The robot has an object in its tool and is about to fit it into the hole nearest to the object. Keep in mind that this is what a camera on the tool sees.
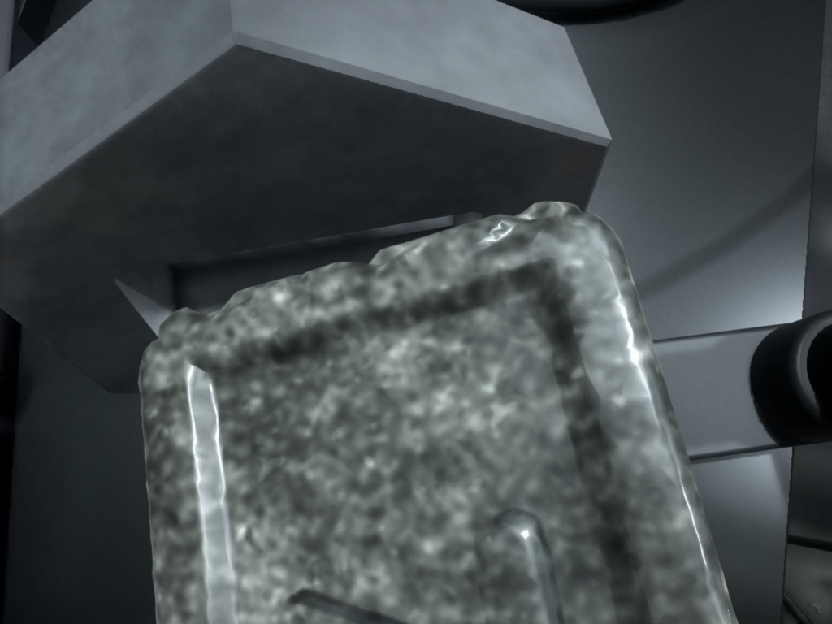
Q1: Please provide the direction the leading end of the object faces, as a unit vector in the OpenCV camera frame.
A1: [-0.20, -0.93, 0.30]

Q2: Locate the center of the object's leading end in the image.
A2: (385, 283)

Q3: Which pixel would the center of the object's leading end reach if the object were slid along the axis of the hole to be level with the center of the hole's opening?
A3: (368, 199)

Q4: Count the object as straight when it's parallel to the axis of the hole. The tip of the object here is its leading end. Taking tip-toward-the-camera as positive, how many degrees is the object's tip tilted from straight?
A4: 9 degrees

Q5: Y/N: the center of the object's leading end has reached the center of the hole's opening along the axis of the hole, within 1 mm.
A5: no

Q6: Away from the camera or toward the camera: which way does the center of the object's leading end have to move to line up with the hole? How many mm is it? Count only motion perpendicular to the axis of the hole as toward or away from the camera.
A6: away, 21.1 mm

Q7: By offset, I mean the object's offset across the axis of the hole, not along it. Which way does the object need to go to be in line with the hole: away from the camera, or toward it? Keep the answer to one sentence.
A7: It needs to go away from the camera.

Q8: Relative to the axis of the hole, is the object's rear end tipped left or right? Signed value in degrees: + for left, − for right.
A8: -1

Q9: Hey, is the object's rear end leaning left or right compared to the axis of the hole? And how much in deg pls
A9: right, 1°

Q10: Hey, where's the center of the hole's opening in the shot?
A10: (315, 292)

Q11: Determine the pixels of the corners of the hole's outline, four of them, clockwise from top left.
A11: (102, 275), (487, 208), (474, 304), (176, 359)

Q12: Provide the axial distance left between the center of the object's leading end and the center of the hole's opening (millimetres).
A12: 12.4 mm

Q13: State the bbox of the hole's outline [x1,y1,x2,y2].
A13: [102, 208, 487, 359]

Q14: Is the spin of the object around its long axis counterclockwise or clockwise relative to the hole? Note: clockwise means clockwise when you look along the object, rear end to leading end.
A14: counterclockwise

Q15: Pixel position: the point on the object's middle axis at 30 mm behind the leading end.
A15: (439, 547)

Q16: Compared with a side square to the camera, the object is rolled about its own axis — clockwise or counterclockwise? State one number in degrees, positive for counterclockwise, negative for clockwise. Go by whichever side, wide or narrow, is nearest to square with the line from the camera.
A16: 14
